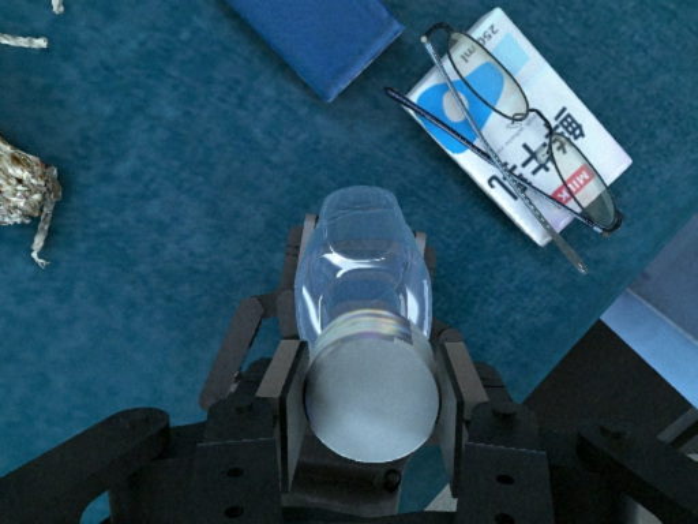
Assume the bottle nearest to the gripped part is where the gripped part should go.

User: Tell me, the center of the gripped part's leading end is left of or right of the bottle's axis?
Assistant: right
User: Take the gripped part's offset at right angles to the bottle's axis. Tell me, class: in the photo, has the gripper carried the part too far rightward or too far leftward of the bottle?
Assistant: It has carried it too far rightward.
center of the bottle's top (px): (364, 339)
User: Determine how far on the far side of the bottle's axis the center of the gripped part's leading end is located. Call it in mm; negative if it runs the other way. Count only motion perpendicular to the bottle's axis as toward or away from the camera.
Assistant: -3.6
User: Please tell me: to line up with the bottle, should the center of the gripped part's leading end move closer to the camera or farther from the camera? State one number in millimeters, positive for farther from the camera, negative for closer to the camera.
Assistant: 3.6
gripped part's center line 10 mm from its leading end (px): (372, 386)
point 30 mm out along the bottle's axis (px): (365, 383)
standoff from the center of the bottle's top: 28.4 mm
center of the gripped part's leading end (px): (372, 368)
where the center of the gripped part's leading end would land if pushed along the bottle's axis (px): (370, 328)
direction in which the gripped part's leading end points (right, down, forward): [0.04, -0.27, 0.96]
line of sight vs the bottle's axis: 23.2 degrees
